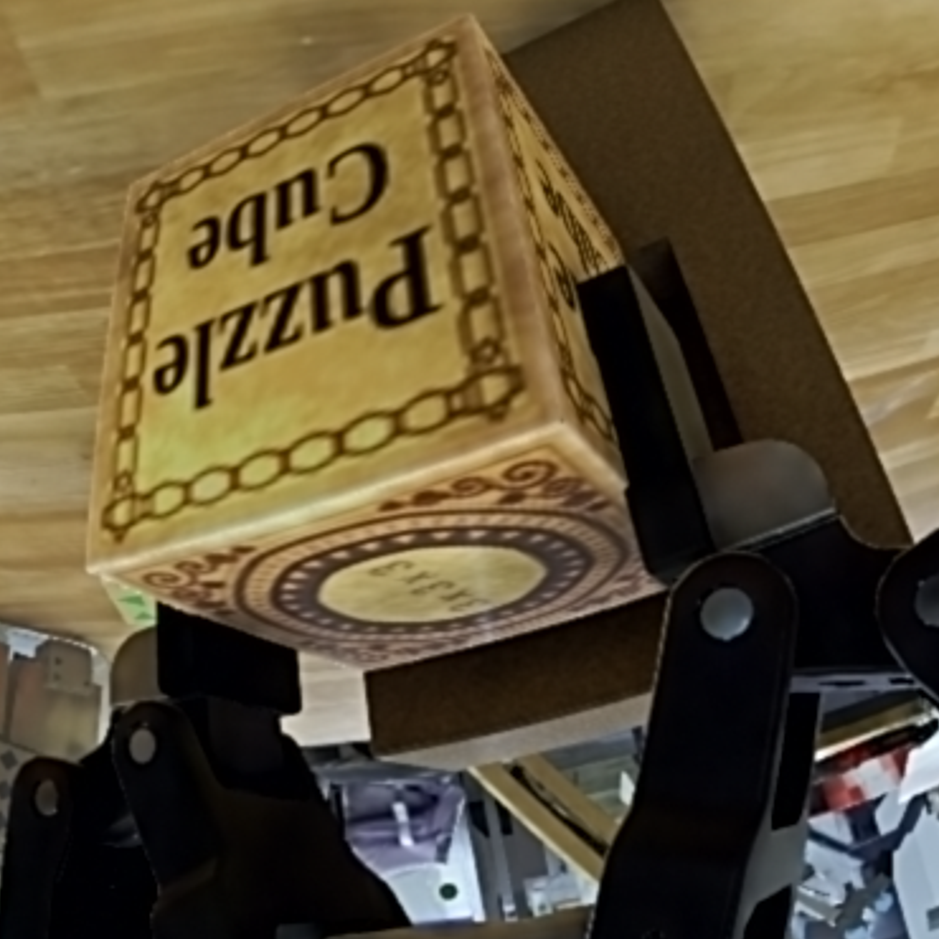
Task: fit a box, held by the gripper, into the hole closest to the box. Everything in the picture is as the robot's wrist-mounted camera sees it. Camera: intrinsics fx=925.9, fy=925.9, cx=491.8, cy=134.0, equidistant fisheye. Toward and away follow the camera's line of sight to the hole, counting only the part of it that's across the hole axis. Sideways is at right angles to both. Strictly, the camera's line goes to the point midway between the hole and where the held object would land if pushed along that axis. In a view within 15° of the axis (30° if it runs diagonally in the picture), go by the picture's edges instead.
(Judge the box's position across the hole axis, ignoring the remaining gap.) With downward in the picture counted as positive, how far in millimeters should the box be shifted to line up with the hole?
-7.8 mm
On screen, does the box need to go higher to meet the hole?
Yes
